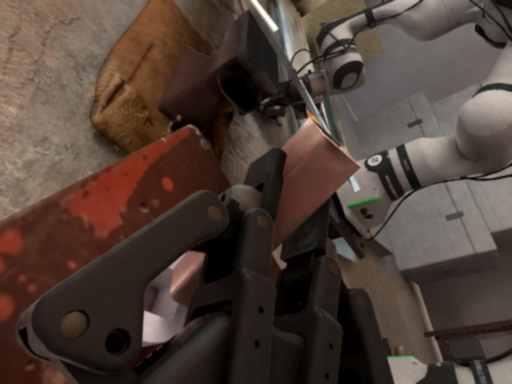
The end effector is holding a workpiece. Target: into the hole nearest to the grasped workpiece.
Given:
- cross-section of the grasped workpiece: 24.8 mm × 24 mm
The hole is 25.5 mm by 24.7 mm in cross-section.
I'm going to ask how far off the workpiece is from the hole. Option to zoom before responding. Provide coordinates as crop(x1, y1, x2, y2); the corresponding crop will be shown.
crop(110, 190, 290, 370)
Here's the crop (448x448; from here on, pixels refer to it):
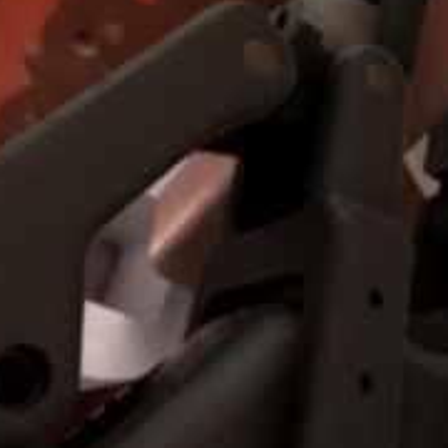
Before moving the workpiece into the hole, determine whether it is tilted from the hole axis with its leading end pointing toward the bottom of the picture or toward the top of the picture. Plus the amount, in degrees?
down, 19°
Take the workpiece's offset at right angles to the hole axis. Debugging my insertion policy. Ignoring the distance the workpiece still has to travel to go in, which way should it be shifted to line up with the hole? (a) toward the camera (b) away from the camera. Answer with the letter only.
a
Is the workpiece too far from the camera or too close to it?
Too far from the camera, by 12 mm.
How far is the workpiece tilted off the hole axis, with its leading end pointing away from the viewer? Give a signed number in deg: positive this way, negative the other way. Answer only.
-20
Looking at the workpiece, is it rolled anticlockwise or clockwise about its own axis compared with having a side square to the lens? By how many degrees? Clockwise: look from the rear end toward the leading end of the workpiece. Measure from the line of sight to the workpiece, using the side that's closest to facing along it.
anticlockwise, 29°
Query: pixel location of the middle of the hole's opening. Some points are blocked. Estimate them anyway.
[125, 247]
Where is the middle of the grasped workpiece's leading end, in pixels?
[201, 248]
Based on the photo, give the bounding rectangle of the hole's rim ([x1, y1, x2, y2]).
[47, 170, 191, 326]
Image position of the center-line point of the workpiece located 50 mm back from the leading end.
[348, 96]
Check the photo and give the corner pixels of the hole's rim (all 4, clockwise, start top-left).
[94, 170], [191, 213], [156, 326], [47, 285]
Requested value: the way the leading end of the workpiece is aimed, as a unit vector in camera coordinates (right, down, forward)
[-0.64, 0.69, 0.32]
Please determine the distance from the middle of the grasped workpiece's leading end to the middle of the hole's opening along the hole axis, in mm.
9 mm
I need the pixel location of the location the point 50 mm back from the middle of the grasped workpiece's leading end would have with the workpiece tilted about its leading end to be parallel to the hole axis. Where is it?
[339, 194]
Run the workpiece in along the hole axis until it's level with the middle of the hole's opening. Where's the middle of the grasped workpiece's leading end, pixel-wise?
[181, 256]
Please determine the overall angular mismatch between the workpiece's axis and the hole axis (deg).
27°
